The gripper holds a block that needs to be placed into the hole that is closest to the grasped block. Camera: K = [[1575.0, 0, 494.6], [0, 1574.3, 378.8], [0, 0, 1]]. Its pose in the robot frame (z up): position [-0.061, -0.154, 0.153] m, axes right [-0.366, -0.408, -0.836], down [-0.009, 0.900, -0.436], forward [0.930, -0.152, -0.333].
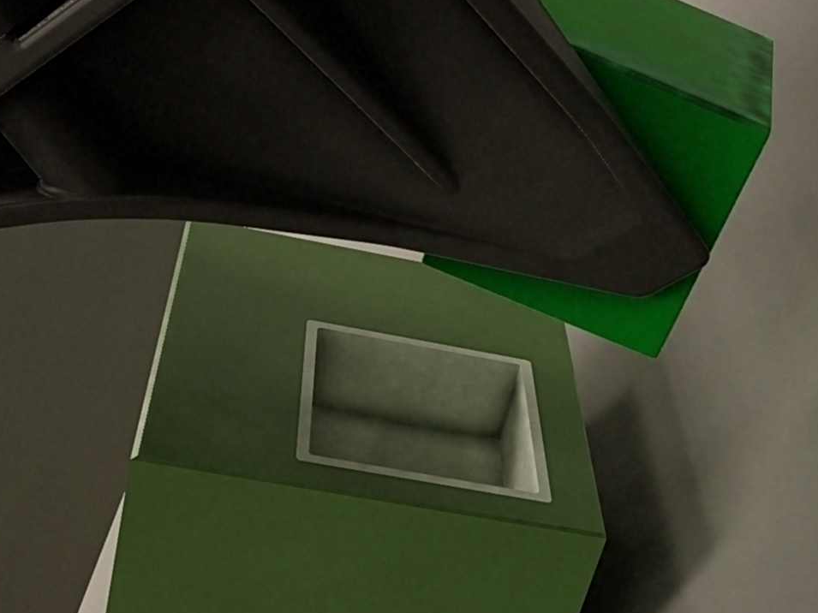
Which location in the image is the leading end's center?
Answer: (555, 256)
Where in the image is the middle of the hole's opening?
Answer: (422, 406)
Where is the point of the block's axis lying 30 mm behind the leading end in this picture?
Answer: (629, 87)
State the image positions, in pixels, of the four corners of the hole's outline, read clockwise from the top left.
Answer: (317, 326), (521, 364), (539, 493), (308, 454)
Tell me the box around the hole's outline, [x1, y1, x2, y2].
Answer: [308, 326, 539, 493]
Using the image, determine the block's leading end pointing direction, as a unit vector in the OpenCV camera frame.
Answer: [-0.35, 0.78, 0.52]
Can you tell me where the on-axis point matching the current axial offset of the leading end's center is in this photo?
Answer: (474, 216)
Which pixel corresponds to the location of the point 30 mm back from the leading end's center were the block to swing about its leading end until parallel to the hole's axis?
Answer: (609, 79)
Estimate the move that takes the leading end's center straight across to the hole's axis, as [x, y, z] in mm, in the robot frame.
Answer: [9.2, -1.6, 11.9]
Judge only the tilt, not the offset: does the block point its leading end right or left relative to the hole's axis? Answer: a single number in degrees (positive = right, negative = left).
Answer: -6.2
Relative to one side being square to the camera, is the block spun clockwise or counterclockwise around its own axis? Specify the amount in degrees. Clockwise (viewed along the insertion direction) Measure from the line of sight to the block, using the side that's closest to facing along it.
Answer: Counterclockwise, 3.3°
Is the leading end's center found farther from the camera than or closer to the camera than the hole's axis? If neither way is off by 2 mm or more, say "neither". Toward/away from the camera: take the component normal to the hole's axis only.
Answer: Closer
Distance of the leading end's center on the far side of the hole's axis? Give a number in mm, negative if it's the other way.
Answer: -6
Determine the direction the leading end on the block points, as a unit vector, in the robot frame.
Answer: [0.60, 0.77, -0.23]
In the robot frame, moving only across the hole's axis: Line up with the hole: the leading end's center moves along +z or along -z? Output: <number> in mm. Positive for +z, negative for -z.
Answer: +12
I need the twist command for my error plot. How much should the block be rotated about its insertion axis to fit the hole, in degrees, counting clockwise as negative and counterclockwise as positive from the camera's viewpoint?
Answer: 12.7°
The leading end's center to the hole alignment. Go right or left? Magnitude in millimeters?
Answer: Left, 14 mm
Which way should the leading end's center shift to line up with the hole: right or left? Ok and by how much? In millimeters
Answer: Left, 14 mm
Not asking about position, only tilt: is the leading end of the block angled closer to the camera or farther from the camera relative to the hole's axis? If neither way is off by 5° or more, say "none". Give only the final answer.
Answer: none
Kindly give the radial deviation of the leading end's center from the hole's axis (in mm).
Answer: 15 mm
